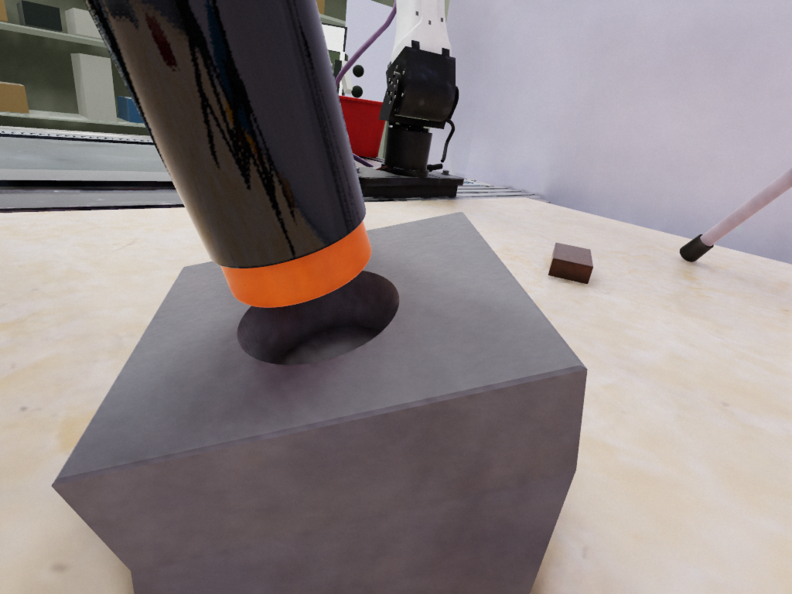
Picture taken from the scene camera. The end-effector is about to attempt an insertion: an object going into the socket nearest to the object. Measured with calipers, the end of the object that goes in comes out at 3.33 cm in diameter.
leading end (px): (303, 269)
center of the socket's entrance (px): (318, 309)
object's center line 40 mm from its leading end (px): (232, 69)
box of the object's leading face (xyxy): [233, 238, 372, 310]
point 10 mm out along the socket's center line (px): (307, 272)
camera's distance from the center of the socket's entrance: 10.1 cm
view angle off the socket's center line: 58.8°
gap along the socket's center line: 10 mm
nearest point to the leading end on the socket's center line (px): (307, 272)
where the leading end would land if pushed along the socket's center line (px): (314, 307)
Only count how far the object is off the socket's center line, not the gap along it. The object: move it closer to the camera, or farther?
Closer
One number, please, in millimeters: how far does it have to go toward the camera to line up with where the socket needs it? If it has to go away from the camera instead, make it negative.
+2 mm
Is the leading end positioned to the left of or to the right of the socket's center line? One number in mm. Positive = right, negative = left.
-1
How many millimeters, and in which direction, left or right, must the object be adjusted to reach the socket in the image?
1 mm, right
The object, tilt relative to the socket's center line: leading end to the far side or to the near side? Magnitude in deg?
near side, 1.4°
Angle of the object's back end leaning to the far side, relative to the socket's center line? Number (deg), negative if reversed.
+1.4
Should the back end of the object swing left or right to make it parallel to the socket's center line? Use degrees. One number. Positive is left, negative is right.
-2.5
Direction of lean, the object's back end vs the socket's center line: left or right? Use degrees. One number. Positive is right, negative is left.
-2.5
